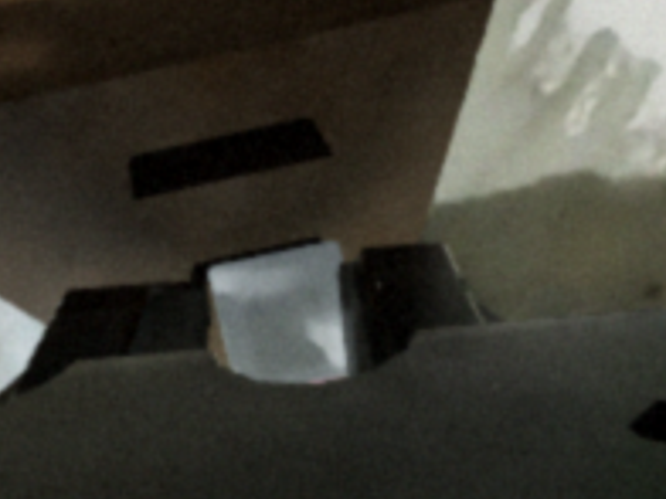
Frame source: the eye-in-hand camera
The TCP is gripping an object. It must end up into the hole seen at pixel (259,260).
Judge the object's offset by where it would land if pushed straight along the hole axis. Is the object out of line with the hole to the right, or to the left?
right
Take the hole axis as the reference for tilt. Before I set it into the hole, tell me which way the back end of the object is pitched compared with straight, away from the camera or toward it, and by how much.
Away from the camera by 26°
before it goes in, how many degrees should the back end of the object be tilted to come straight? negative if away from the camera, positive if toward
+26°
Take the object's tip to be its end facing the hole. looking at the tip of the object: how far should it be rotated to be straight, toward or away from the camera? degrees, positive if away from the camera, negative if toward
+26°
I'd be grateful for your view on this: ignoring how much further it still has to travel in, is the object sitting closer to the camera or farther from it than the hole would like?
closer
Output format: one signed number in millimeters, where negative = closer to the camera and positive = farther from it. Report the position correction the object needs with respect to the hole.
13.3
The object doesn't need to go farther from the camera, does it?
Yes, it does.
